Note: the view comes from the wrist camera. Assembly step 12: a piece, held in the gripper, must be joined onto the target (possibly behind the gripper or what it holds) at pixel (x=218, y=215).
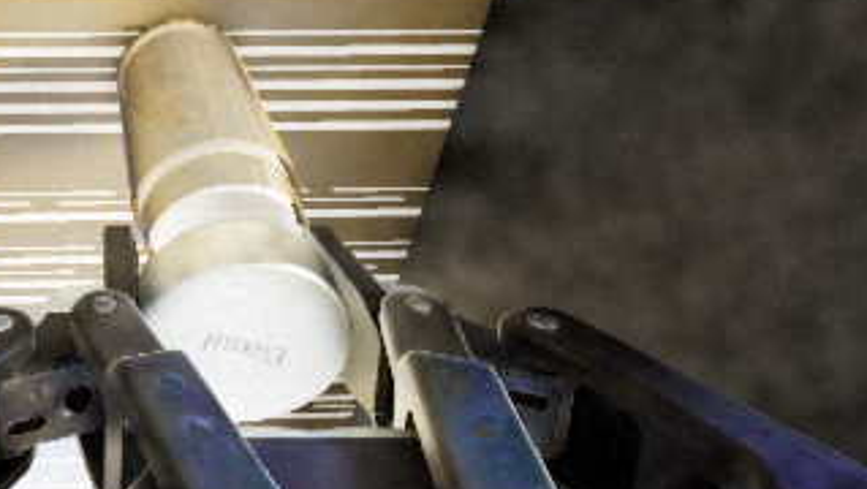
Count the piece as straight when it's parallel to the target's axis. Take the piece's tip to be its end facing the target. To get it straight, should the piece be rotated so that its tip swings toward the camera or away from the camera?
Toward the camera
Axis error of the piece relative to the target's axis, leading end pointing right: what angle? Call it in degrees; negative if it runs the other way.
0
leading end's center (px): (231, 300)
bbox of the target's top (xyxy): [135, 146, 301, 275]
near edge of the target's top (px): (200, 150)
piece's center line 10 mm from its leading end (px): (240, 334)
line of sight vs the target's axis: 43°
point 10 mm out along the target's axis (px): (226, 242)
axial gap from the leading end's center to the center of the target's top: 27.0 mm
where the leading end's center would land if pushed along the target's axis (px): (209, 217)
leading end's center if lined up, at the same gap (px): (242, 297)
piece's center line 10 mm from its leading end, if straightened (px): (241, 337)
